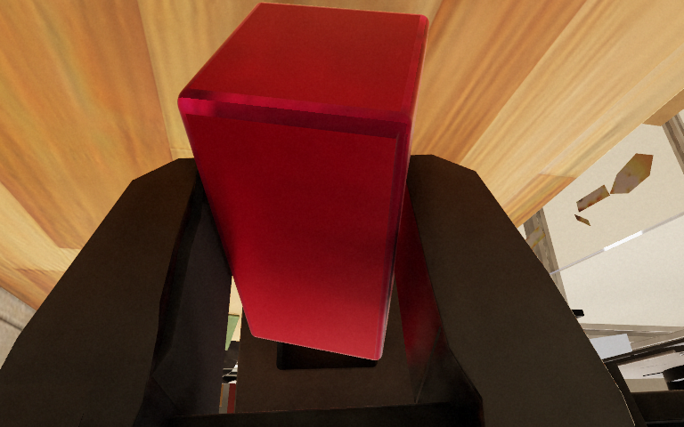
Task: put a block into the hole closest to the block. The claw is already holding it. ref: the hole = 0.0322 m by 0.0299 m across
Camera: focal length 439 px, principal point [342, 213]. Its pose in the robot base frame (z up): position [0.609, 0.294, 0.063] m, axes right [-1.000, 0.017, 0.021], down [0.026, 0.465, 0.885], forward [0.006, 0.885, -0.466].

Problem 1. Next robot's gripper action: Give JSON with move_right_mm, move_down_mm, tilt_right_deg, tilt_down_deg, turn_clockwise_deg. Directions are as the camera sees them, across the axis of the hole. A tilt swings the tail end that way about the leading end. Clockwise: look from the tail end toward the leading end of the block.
{"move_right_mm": -2.6, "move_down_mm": -3.5, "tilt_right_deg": 0, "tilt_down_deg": 15, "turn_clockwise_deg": -13}

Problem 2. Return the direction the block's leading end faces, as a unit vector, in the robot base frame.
[0.01, 0.96, 0.27]

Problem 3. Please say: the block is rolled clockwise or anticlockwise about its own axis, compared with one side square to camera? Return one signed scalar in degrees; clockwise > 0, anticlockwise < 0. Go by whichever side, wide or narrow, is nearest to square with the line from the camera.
+15

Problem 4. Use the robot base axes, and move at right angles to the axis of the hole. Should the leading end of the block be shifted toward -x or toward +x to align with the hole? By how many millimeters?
+x, 2.5 mm

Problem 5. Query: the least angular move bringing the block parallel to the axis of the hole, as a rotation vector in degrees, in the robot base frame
[-15, 0, 1]

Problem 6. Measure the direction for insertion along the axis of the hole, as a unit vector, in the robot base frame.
[0.00, 1.00, 0.00]

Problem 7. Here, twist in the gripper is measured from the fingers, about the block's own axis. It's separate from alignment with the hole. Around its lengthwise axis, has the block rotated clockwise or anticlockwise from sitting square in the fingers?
Clockwise
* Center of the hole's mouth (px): [326, 314]
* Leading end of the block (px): [330, 291]
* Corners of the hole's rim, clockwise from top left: [280, 266], [371, 264], [377, 367], [276, 370]
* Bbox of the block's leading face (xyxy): [250, 233, 398, 364]
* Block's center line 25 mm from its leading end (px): [326, 220]
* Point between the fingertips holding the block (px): [310, 201]
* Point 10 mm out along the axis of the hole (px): [324, 305]
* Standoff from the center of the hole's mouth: 34.1 mm
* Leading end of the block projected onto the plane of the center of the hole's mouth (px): [334, 325]
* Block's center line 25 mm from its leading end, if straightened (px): [324, 250]
